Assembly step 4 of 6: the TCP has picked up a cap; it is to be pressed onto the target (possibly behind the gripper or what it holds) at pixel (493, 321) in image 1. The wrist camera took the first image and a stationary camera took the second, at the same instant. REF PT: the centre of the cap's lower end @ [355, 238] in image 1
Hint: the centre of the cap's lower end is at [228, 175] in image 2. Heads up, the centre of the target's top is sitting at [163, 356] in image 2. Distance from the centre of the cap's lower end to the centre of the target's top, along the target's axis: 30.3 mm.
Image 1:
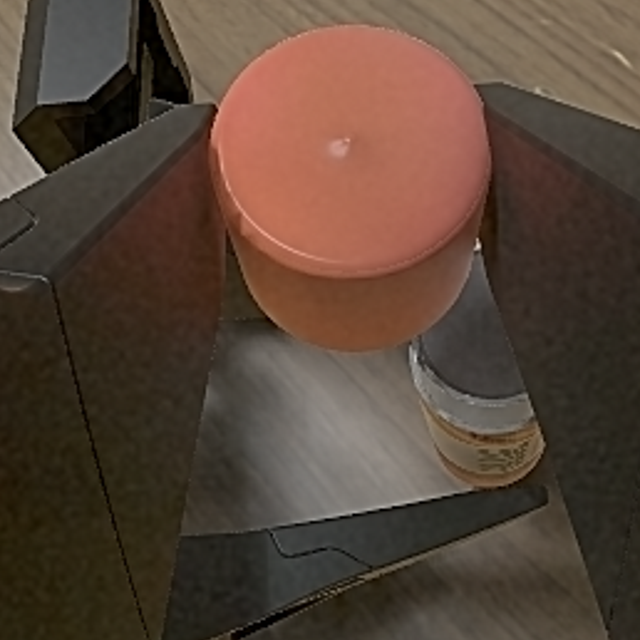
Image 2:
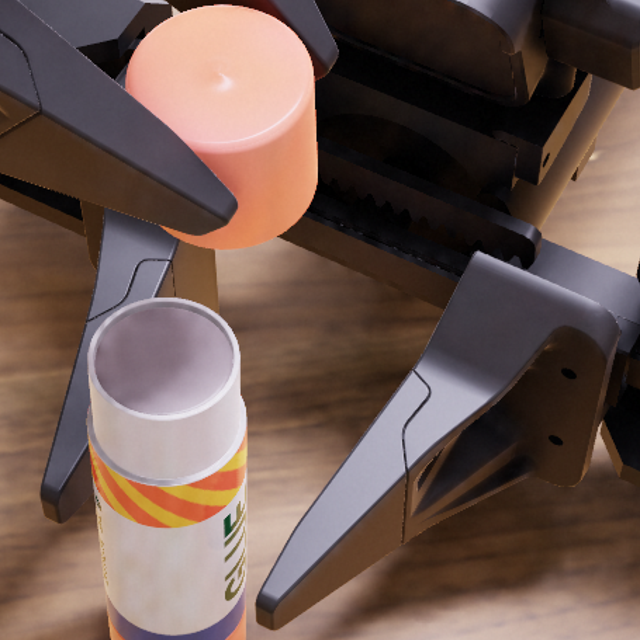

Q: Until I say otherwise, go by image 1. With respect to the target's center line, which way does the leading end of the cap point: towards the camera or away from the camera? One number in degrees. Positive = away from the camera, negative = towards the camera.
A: 0
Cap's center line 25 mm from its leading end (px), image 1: [350, 137]
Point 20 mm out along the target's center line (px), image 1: [494, 277]
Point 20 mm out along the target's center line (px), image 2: [159, 280]
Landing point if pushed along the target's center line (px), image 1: [382, 313]
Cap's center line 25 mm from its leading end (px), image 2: [219, 73]
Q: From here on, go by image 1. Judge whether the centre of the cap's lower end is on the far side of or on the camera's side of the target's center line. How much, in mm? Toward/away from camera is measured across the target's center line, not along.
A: Far side, 4.2 mm
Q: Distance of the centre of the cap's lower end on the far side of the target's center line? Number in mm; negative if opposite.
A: 4.2
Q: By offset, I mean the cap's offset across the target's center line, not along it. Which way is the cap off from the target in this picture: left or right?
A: left
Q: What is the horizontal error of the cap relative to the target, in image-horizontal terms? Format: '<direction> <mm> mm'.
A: left 15.6 mm
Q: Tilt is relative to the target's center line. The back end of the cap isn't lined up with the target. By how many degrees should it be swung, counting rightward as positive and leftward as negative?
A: -6°
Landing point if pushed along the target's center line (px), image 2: [229, 296]
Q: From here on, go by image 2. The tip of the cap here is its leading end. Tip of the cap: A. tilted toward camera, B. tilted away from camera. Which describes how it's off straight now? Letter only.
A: B
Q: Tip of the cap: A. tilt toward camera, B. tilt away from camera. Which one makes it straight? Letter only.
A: A
